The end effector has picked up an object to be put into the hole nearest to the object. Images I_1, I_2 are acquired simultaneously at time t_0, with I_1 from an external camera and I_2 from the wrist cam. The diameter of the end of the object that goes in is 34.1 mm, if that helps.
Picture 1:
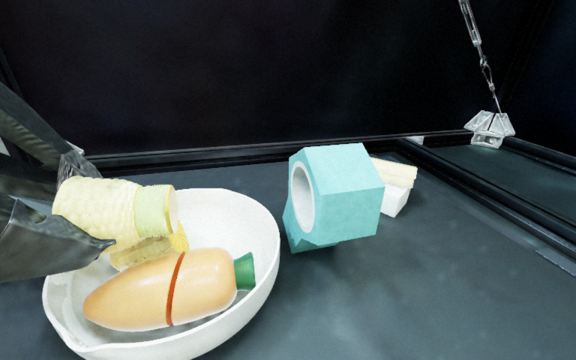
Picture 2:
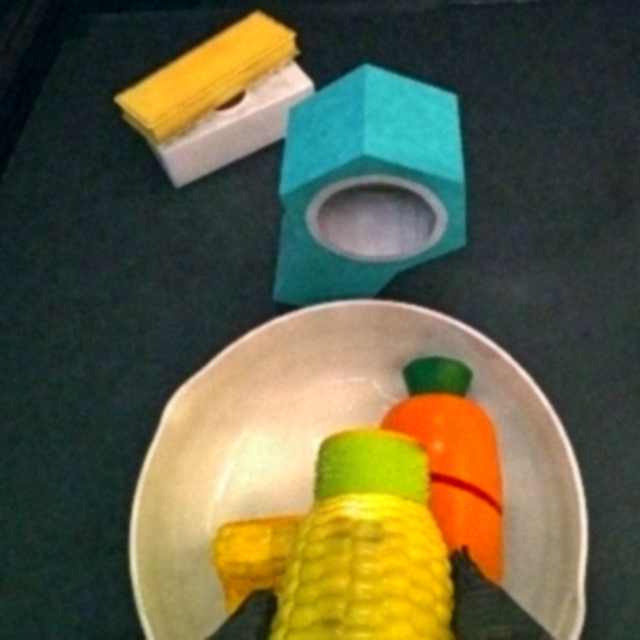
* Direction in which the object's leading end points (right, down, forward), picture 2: [0.03, -0.78, 0.63]

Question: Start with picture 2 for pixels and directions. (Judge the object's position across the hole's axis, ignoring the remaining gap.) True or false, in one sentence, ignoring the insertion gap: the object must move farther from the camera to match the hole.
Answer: True, it must move farther from the camera.

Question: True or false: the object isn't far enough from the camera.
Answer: True
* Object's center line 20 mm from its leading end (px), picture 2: (369, 542)

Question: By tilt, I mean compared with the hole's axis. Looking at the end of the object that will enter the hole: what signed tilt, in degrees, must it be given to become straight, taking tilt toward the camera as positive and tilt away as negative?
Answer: 2°

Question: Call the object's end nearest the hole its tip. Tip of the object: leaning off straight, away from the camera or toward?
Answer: Away

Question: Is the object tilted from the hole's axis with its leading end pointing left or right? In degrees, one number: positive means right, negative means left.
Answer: 1

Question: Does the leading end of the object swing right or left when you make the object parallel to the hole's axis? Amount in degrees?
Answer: 1° left
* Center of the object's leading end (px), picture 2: (372, 449)
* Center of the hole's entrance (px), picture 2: (376, 221)
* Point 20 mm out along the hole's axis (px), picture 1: (267, 201)
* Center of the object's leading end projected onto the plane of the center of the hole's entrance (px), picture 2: (375, 216)
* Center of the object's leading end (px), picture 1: (174, 209)
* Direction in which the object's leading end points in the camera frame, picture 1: [0.96, -0.07, 0.26]
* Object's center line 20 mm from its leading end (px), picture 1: (129, 213)
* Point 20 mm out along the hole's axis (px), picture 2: (376, 279)
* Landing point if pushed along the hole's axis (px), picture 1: (301, 192)
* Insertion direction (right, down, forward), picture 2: [0.01, -0.79, 0.61]
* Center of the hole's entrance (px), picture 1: (301, 196)

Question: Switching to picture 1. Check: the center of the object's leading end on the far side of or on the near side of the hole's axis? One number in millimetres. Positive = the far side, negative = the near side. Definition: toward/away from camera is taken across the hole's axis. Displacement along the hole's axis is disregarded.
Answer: -1.2

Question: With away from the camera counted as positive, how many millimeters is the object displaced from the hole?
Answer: -1.2 mm
